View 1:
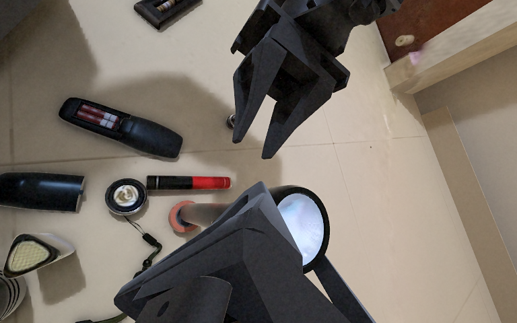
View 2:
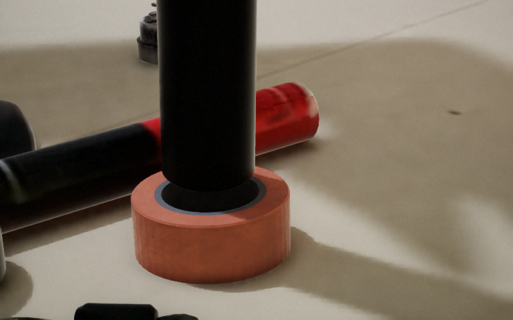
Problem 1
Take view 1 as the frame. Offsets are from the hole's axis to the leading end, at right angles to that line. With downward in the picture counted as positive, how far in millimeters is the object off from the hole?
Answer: -5 mm
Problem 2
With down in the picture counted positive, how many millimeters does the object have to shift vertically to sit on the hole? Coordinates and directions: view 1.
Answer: 5 mm
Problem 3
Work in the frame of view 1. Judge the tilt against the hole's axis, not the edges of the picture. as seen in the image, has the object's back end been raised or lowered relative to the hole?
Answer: it's been lowered.
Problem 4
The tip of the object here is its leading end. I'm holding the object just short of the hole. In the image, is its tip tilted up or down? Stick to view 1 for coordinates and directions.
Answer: Up
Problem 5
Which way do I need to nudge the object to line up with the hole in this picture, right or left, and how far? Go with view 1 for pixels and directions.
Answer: Left, 2 mm
